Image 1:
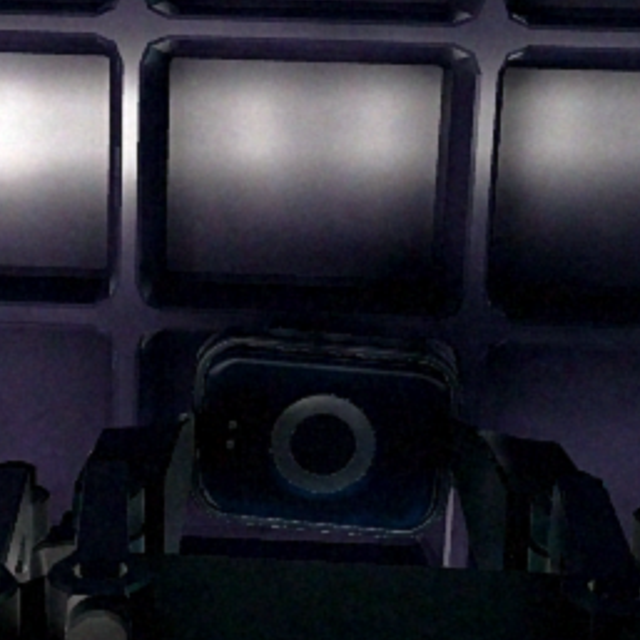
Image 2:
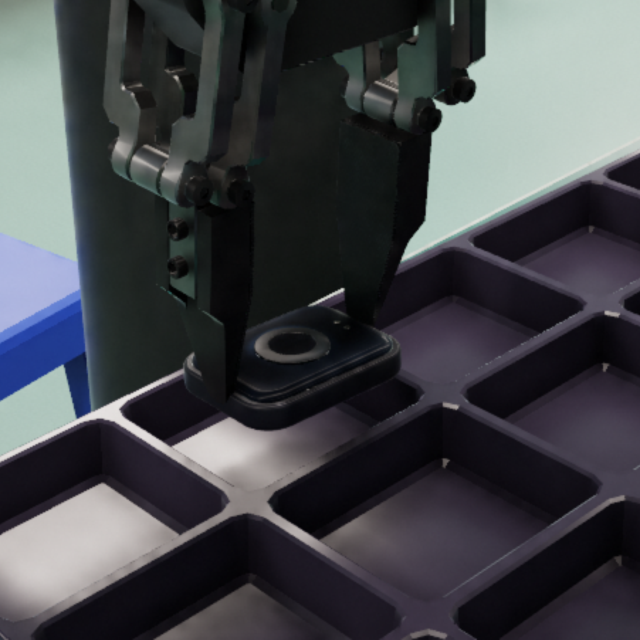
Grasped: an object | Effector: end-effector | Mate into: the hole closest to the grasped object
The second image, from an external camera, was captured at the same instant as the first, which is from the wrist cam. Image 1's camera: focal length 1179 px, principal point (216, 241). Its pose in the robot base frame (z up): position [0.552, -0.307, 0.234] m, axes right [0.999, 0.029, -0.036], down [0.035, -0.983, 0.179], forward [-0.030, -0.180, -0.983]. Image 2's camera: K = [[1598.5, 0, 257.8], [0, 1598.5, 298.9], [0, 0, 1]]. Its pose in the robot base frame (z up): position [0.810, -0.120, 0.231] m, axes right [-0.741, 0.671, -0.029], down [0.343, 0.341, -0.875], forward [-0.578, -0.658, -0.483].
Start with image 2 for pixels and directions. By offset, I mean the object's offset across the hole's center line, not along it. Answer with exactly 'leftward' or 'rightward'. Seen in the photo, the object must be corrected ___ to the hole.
leftward
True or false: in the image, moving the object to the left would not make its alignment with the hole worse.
True
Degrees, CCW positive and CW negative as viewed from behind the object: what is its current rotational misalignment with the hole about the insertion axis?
-3°
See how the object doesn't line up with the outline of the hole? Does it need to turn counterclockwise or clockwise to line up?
counterclockwise
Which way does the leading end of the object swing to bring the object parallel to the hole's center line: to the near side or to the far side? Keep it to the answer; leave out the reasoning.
Far side
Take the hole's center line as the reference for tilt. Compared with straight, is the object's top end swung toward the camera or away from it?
The top end is swung away from the camera.
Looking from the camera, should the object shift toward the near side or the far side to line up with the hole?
Far side
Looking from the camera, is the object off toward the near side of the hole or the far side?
Near side
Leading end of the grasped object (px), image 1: (320, 424)
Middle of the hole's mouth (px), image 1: (293, 460)
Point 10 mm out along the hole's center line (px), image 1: (294, 478)
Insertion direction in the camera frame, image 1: [0.04, -0.18, 0.98]
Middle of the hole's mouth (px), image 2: (272, 400)
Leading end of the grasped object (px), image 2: (293, 379)
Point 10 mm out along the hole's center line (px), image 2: (271, 370)
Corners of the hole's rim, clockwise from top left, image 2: (112, 408), (292, 321), (432, 393), (249, 495)
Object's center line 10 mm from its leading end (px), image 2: (292, 345)
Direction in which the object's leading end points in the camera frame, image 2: [0.04, 0.89, 0.44]
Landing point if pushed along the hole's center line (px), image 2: (294, 426)
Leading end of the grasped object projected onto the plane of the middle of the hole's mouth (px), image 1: (317, 400)
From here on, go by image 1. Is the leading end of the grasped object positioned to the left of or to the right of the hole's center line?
Right
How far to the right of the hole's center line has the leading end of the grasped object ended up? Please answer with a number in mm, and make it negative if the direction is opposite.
6.5
